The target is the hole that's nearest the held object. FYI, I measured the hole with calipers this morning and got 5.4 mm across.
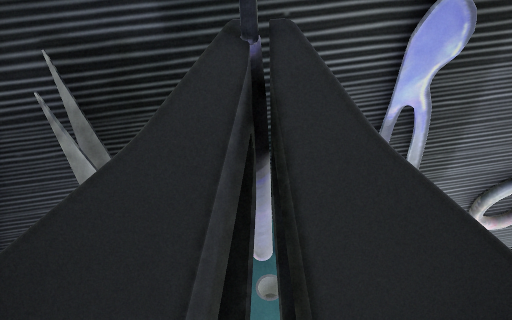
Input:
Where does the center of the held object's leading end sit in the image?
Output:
(262, 252)

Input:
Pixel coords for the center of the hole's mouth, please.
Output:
(269, 287)

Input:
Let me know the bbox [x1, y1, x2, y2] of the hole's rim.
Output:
[258, 276, 280, 298]

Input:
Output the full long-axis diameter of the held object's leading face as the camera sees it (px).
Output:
21 px

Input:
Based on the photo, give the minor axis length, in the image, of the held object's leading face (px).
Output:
19 px

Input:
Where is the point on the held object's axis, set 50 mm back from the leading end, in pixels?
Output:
(251, 66)

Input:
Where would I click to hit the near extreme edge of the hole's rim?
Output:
(270, 298)

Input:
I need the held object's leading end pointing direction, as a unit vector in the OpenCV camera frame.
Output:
[0.04, 0.60, 0.80]

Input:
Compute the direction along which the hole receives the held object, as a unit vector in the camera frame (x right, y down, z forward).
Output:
[0.04, 0.61, 0.79]

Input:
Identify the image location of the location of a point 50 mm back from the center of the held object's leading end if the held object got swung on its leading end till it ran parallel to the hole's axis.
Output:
(249, 64)

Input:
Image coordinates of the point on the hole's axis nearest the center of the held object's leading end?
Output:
(267, 243)

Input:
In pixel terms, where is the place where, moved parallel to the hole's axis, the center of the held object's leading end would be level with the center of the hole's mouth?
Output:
(265, 295)

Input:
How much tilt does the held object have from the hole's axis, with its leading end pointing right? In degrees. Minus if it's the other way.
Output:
0

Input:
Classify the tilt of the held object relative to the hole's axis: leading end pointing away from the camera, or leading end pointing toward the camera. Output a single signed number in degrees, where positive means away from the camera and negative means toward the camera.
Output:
1

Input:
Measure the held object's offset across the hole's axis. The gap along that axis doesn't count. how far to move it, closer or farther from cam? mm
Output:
farther, 2.0 mm

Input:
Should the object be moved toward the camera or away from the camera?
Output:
away from the camera
